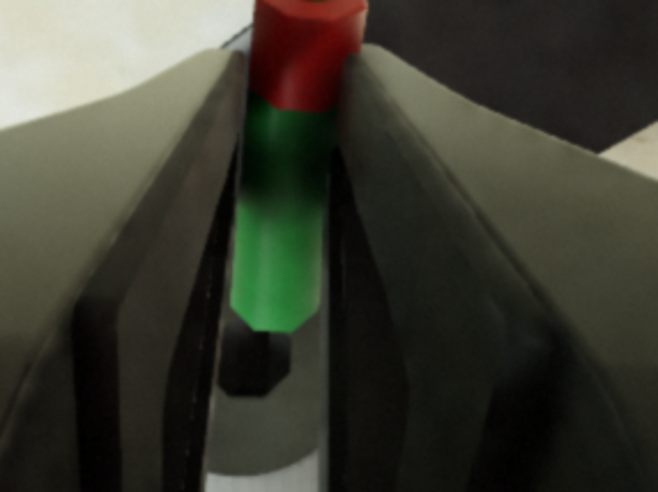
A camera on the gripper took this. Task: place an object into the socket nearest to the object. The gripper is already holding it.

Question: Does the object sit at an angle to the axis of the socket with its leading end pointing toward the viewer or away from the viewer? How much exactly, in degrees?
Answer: toward, 1 deg

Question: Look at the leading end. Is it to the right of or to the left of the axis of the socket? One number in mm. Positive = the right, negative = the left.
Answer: 3.8

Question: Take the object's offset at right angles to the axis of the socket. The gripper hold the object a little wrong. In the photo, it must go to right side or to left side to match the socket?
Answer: Left side

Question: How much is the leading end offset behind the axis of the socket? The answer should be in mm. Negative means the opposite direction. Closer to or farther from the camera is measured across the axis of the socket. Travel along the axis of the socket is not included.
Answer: -3.9
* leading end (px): [274, 295]
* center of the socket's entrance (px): [249, 355]
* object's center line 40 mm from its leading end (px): [302, 63]
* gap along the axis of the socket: 19.7 mm
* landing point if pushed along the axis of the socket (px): [274, 378]
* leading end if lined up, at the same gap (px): [247, 272]
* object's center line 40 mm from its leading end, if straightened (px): [274, 67]
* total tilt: 5 deg
